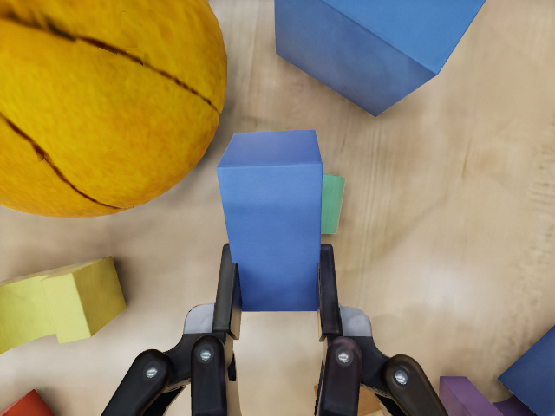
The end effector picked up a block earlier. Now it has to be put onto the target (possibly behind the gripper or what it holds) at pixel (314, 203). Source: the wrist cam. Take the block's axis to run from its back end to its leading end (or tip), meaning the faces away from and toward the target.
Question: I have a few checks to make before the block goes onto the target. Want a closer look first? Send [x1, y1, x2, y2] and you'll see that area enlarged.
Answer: [160, 60, 410, 310]
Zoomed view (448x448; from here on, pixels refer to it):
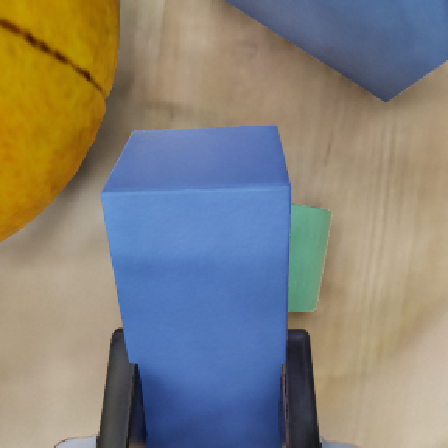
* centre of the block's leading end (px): (212, 254)
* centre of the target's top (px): (276, 256)
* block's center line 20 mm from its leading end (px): (209, 295)
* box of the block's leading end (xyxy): [131, 123, 278, 354]
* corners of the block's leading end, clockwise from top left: (131, 129), (278, 123), (274, 352), (162, 354)
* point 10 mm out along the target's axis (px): (280, 258)
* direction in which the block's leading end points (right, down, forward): [0.04, -0.53, 0.85]
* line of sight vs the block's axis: 31.0°

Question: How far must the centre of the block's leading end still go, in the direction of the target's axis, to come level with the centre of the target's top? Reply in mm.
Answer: Unclear when looking along the axis: about 13 to 31 mm. A look from the side would settle it.
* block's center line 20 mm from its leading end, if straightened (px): (211, 260)
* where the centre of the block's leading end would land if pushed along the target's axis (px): (212, 250)

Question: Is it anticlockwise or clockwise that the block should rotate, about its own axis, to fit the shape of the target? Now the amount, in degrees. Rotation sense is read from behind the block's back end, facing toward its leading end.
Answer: clockwise, 10.0°

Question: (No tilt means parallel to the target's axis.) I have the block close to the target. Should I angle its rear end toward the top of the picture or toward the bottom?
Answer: Top

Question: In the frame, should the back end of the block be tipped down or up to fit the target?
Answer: up

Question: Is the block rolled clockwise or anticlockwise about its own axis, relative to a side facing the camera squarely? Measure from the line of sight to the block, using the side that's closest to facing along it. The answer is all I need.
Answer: anticlockwise

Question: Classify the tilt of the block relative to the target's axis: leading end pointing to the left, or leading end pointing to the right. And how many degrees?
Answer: right, 1.5°

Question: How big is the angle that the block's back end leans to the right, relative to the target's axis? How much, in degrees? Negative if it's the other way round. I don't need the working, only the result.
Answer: -1.5

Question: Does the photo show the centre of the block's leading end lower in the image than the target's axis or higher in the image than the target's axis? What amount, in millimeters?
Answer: higher, 1.9 mm

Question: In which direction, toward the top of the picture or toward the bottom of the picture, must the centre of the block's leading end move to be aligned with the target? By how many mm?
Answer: down, 1.9 mm
